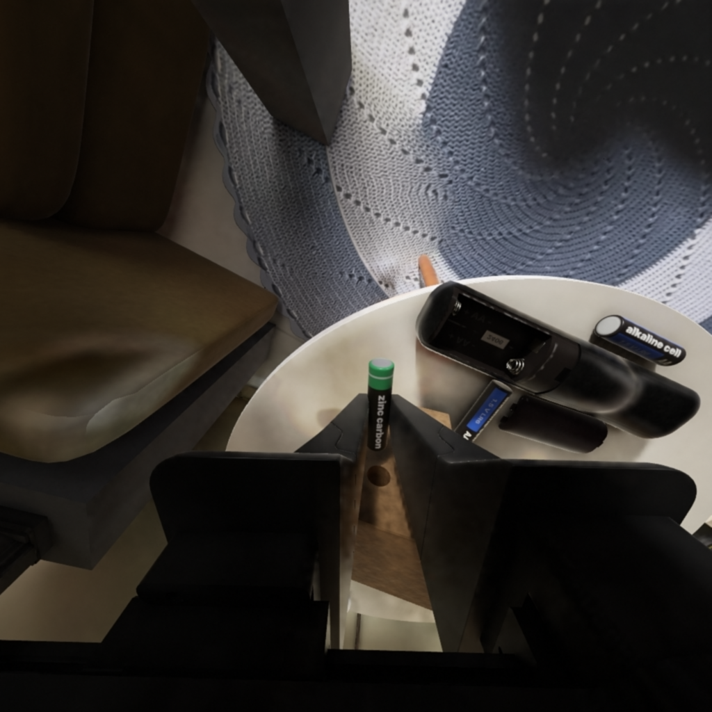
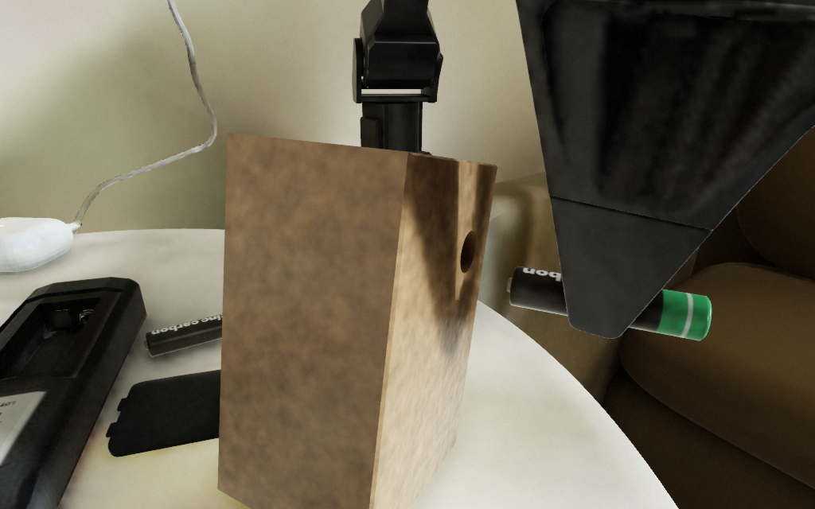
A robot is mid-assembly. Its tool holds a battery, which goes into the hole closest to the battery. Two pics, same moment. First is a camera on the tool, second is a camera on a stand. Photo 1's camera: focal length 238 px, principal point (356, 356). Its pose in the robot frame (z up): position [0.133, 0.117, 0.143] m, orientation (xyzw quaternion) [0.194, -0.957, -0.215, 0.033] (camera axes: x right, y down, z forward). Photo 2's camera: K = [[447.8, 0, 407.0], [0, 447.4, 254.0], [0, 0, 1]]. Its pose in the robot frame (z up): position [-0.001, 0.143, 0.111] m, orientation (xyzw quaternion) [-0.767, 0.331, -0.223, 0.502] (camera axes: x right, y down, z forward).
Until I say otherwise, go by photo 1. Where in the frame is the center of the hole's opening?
(378, 475)
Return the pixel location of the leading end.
(375, 445)
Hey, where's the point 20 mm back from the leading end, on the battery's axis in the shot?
(378, 411)
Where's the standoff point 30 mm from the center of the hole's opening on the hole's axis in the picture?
(390, 426)
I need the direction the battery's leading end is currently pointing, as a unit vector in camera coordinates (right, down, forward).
[-0.02, 0.91, 0.42]
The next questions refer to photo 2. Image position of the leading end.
(508, 284)
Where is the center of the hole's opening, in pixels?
(468, 252)
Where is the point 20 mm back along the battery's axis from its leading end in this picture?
(590, 298)
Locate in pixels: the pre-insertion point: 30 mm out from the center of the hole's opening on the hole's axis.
(592, 276)
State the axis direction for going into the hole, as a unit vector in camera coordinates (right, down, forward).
[-0.89, -0.19, 0.42]
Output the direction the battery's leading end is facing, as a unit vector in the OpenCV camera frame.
[-0.93, -0.15, 0.33]
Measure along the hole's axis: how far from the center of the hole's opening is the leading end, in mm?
10.6 mm
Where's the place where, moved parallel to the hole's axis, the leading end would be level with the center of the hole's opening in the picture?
(469, 275)
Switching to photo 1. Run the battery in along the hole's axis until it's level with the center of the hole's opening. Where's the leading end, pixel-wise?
(372, 460)
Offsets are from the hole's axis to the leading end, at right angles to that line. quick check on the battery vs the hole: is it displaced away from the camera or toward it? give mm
away from the camera, 7.1 mm
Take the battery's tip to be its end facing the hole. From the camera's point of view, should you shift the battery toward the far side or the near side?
The near side
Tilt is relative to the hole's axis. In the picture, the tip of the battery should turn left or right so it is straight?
left
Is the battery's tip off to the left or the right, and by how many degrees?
The right, 6°
